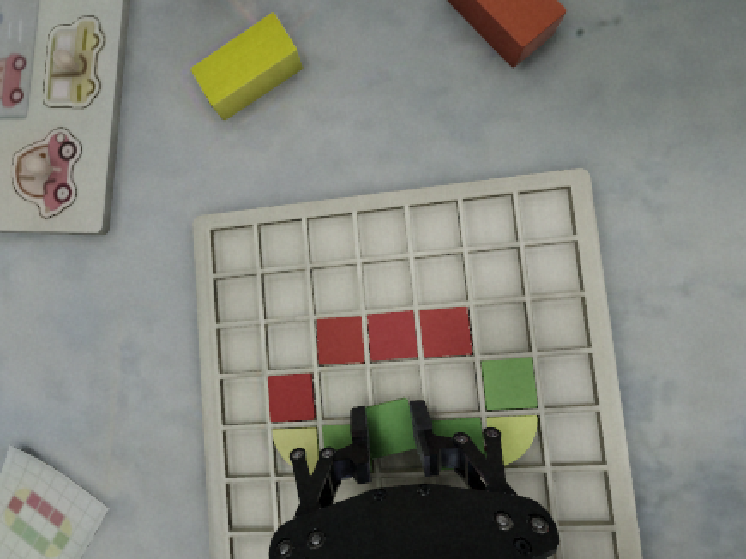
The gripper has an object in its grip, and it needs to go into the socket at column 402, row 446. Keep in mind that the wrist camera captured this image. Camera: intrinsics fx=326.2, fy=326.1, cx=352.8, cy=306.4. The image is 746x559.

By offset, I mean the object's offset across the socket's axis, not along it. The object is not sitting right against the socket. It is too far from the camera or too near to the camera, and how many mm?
Too near to the camera, by 11.8 mm.

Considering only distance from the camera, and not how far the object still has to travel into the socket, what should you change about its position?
Move it farther from the camera

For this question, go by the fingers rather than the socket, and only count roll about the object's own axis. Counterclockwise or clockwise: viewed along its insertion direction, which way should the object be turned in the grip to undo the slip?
It should be turned clockwise in the grip.

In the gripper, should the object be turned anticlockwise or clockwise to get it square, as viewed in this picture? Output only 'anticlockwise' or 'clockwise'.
clockwise

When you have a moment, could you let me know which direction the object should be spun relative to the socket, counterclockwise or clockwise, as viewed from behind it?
Clockwise

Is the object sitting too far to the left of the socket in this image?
Yes
